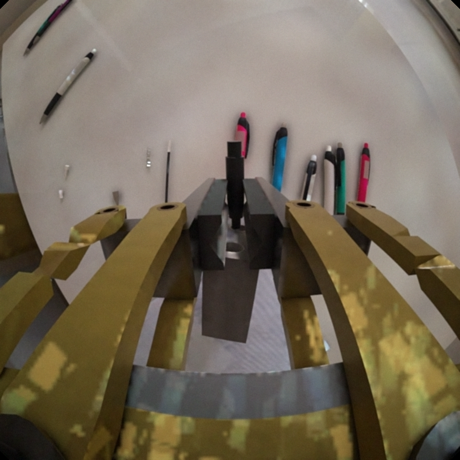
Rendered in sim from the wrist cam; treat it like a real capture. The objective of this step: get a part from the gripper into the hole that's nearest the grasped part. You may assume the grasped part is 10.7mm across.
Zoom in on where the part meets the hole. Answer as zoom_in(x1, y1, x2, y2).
zoom_in(200, 170, 300, 270)
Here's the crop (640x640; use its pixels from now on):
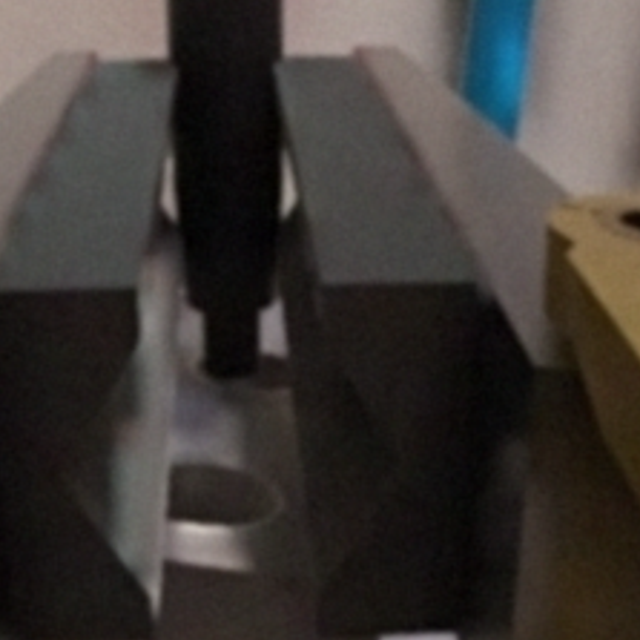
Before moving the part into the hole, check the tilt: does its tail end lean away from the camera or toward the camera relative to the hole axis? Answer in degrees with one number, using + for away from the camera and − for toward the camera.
-7
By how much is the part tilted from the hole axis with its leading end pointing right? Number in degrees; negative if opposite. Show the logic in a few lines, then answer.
Leading end at [232, 366]
30 mm back along its center line: [226, 75]
If it were straight, that would be at [259, 70]
The difference has a component of 32.5 px left
At about 10.68 px/mm, that's 32.5 / 10.68 = 3.0 mm
Its tail end leans asin(3.0 / 30) = 6° that way, so its leading end points right
Answer: 6
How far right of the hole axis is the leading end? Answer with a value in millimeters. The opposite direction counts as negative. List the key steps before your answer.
Leading end at [232, 366], hole at [254, 370]
Gap along the axis ≈ 0.8 mm
Pushed straight in, it lands at [231, 374]
Its miss has a component of 22.2 px left
Scale that way ≈ 9.86 px/mm
Offset = 22.2 / 9.86 = 2.3 mm
Answer: -2.3
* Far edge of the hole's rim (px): [255, 350]
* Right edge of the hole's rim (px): [314, 376]
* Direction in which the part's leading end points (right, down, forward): [0.03, 0.89, 0.45]
